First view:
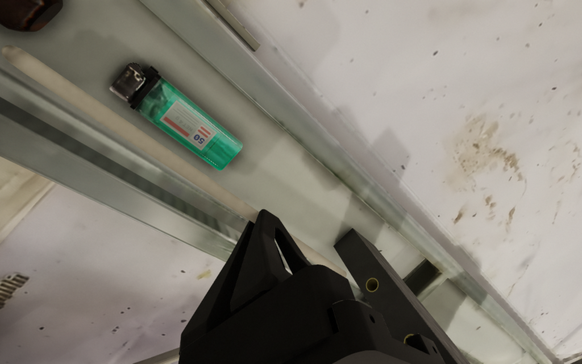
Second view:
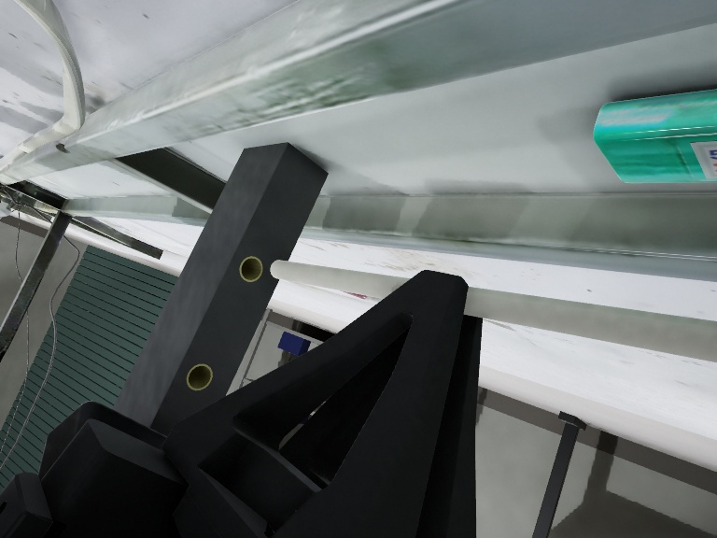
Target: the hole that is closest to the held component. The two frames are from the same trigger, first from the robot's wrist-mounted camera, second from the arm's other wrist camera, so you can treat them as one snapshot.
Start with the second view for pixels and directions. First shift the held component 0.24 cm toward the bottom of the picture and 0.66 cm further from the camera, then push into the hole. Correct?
Yes. It's already straight, so go ahead.
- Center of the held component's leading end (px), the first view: (343, 275)
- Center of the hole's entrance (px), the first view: (372, 284)
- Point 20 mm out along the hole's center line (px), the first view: (358, 275)
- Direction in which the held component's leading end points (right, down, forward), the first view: [0.67, 0.55, 0.50]
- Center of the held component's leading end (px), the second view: (277, 269)
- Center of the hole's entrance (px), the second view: (251, 269)
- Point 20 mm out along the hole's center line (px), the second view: (274, 274)
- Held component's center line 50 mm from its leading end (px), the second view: (364, 283)
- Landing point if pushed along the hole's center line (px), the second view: (239, 260)
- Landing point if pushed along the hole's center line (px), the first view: (365, 289)
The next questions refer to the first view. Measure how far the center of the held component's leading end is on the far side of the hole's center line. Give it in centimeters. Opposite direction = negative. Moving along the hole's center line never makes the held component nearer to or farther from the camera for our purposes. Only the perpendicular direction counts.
0.33
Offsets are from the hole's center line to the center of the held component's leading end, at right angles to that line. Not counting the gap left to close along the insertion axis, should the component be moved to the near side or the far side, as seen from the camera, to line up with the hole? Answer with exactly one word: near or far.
near
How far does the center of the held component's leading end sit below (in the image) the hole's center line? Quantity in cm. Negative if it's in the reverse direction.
0.62
